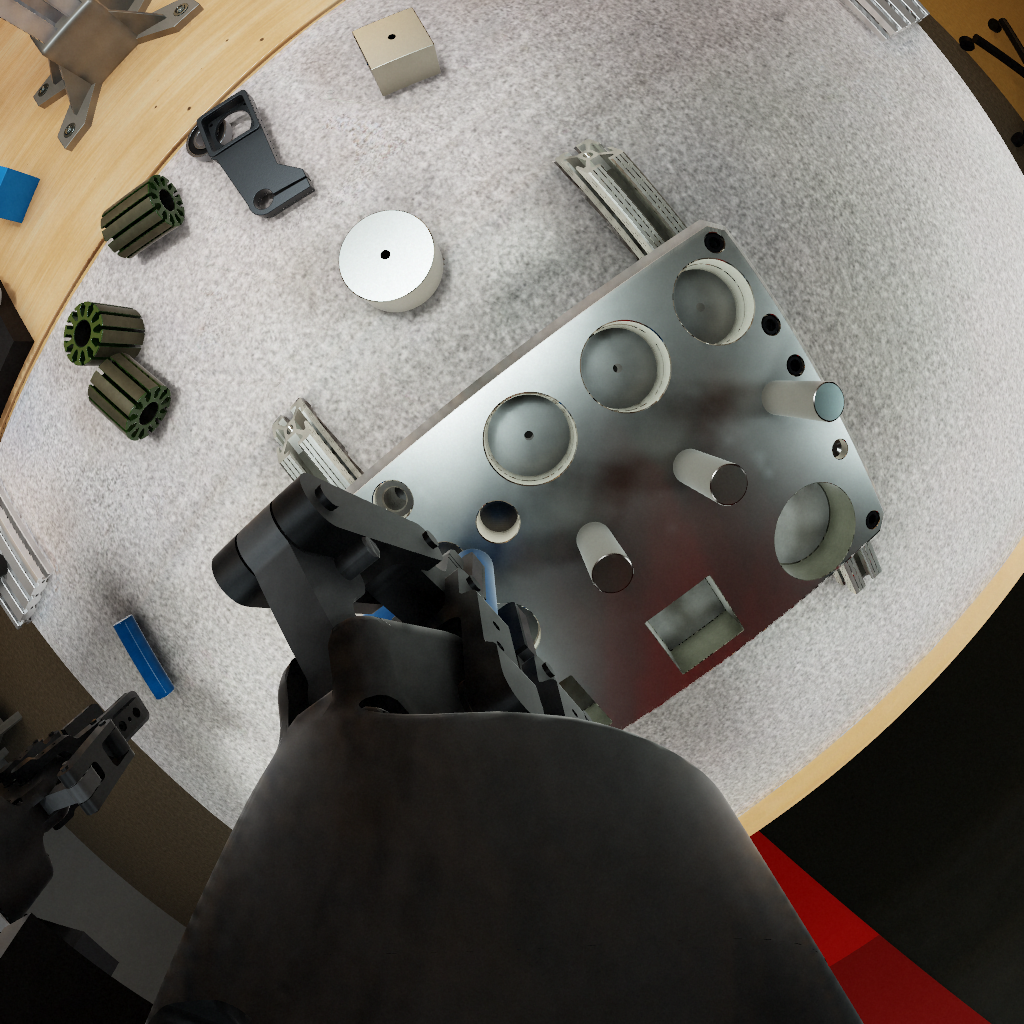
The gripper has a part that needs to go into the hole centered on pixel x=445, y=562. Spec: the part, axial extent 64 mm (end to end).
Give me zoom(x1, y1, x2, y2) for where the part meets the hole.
zoom(420, 500, 570, 650)
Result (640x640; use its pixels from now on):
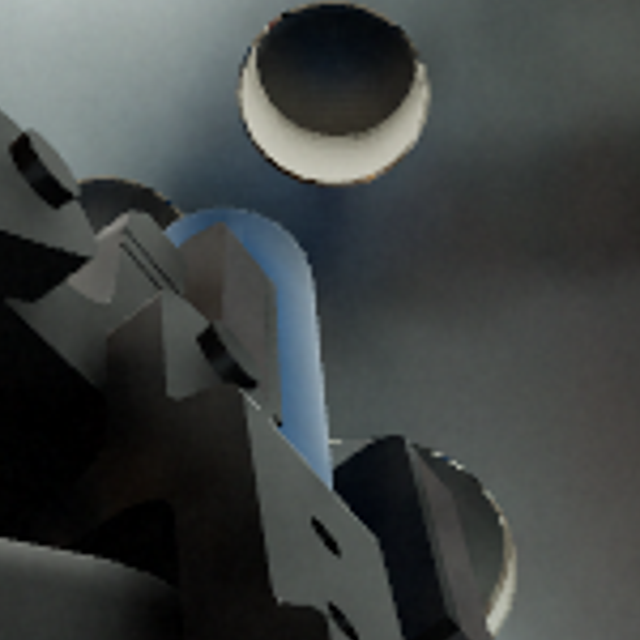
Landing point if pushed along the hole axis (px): (226, 285)
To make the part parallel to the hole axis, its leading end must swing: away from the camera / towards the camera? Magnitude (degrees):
Towards, 1.8°
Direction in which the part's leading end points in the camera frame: [-0.06, -0.22, 0.97]
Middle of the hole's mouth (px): (108, 265)
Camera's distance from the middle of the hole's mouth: 22.8 cm
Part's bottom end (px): (225, 289)
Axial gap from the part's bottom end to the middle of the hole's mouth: 1.3 mm
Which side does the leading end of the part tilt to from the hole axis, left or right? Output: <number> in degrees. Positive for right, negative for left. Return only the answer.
-3.5
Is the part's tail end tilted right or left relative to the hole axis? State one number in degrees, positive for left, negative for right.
-3.5
